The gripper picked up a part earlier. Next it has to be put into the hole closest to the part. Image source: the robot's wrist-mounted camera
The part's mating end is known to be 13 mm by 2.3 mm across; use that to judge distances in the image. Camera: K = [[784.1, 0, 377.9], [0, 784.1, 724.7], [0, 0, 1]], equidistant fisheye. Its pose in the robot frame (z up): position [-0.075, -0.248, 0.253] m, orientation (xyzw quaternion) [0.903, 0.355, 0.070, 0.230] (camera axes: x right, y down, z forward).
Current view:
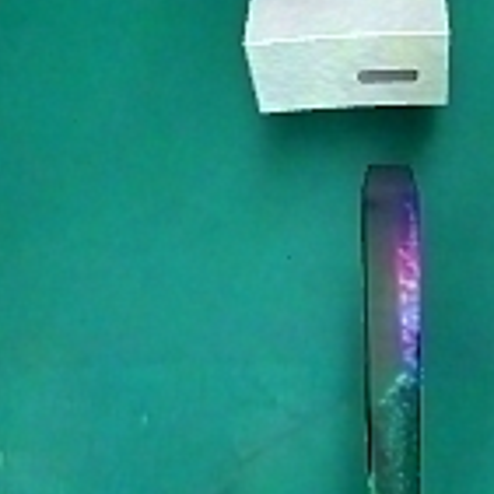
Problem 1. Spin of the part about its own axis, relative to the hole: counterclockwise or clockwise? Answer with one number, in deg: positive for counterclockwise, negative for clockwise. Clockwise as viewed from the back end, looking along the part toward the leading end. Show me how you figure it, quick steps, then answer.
Across its leading end, its midline runs from (366, 165) to (412, 167)
Matched to the hole, that would run from (366, 167) to (412, 166)
So it's rolled about 9° clockwise
So: -9
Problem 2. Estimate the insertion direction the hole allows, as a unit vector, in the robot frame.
[-0.60, 0.61, -0.52]
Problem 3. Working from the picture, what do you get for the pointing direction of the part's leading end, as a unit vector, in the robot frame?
[-0.65, 0.67, -0.35]
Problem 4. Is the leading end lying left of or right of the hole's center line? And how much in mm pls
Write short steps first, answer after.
Leading end at (389, 166), hole at (387, 76)
Gap along the axis ≈ 35.2 mm
Pushed straight in, it lands at (386, 76)
Its miss has a component of 0.9 px left
Scale that way ≈ 4.0 px/mm
Offset = 0.9 / 4.0 = 0.2 mm
So: left, 0.2 mm
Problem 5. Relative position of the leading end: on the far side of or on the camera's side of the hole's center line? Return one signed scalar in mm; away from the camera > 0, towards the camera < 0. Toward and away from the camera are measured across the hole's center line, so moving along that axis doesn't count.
0.1
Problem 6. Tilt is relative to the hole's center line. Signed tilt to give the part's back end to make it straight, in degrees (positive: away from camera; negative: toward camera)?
-10°
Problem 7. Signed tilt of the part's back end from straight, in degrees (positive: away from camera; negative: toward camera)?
+10°
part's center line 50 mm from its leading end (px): (392, 358)
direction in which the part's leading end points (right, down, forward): [-0.01, -0.99, -0.12]
